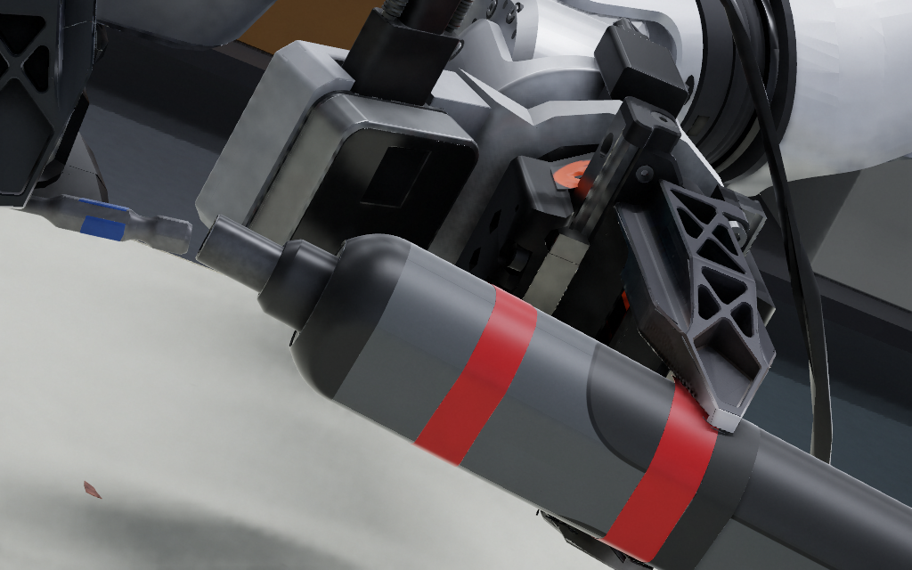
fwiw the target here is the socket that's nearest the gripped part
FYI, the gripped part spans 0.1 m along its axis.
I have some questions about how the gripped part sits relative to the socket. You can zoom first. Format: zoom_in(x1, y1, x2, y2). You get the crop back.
zoom_in(30, 90, 240, 300)
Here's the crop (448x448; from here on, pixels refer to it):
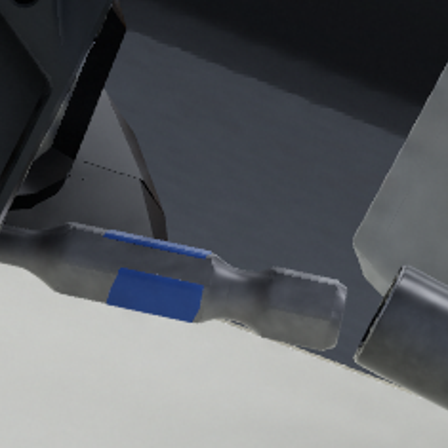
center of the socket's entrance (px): [378, 312]
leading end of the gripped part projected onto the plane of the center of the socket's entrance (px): [370, 332]
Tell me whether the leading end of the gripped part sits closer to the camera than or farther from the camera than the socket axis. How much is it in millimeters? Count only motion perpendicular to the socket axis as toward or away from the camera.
Hard to tell from this view: somewhere between 24 mm closer and 2 mm closer. A closer look or another angle would help.
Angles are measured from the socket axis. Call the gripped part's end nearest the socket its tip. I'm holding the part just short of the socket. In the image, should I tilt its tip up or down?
Down
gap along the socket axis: 3 mm
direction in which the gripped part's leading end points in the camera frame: [0.97, 0.21, 0.10]
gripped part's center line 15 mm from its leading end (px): [180, 282]
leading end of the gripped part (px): [342, 318]
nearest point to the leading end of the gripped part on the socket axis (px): [350, 297]
